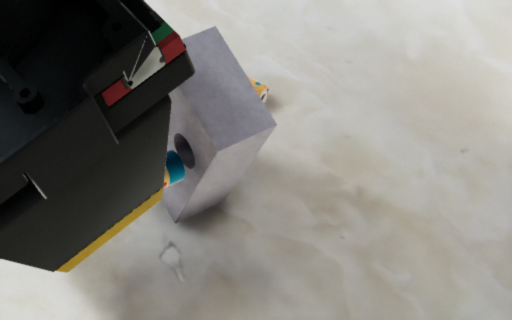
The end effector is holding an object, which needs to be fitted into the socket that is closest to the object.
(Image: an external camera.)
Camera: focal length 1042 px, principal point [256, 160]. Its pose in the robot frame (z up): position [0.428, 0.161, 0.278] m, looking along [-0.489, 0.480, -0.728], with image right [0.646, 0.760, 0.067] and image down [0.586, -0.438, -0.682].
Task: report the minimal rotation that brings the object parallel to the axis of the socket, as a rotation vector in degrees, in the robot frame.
[3, 0, 0]
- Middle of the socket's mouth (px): [184, 151]
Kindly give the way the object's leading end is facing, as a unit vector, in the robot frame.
[0.09, 0.99, -0.06]
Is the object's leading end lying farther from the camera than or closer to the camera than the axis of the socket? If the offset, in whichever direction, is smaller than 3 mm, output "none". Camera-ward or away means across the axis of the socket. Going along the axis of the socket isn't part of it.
none
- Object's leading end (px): [178, 164]
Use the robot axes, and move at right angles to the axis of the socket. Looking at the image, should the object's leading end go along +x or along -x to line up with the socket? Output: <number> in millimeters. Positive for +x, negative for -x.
-3
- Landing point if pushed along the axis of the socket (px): [189, 159]
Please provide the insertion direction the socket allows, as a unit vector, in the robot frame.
[0.09, 1.00, 0.00]
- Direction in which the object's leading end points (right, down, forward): [0.81, -0.34, 0.48]
